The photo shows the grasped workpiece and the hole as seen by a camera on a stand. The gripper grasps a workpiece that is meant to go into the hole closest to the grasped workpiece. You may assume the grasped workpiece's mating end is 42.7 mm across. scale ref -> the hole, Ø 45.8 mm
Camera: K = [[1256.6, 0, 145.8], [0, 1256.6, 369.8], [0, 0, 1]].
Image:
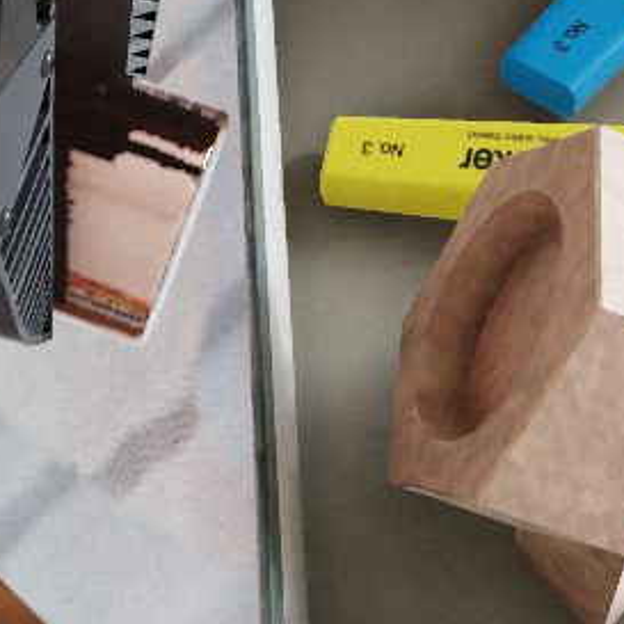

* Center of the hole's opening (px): [483, 315]
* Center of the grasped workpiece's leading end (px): [186, 232]
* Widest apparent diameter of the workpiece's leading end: 251 px
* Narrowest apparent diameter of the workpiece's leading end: 9 px
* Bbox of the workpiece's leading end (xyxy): [142, 113, 231, 349]
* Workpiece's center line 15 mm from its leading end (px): [105, 201]
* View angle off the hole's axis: 67 degrees
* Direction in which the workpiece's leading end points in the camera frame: [0.93, 0.36, -0.03]
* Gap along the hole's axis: 53 mm
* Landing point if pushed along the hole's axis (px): [458, 335]
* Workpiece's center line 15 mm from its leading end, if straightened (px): [105, 201]
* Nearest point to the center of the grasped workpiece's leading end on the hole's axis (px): [203, 208]

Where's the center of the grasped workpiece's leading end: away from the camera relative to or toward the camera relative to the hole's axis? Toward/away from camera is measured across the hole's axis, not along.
Away

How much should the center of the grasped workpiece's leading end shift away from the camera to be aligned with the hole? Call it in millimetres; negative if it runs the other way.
-7

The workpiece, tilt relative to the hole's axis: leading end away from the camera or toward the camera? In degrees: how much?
12 degrees toward
